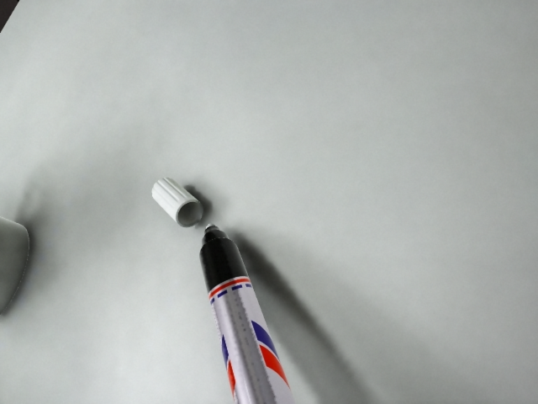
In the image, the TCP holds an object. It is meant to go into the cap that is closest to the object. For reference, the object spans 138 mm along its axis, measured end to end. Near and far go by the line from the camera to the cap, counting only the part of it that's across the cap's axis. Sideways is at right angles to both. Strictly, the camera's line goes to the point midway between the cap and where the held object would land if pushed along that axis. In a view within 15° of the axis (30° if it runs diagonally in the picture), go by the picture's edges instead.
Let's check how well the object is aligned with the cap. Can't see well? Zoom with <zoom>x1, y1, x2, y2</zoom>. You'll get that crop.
<zoom>170, 150, 290, 270</zoom>
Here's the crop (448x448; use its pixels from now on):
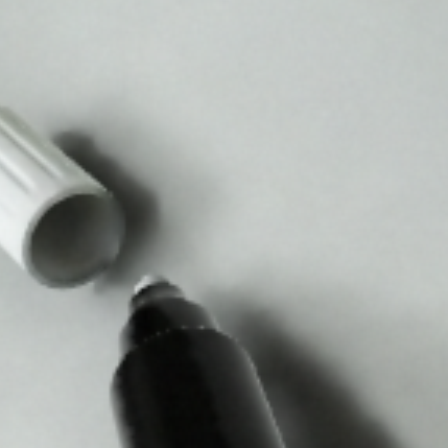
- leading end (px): (149, 279)
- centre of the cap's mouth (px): (75, 239)
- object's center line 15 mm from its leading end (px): (172, 354)
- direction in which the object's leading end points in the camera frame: [-0.26, -0.48, 0.84]
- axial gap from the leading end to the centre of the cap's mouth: 14.1 mm
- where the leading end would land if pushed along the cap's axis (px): (92, 227)
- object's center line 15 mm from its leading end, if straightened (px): (216, 341)
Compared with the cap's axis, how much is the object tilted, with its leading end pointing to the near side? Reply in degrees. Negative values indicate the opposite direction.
-10
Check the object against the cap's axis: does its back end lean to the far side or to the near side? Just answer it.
near side
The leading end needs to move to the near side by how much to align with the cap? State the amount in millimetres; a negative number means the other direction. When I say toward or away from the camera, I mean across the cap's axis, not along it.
0.7
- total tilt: 19°
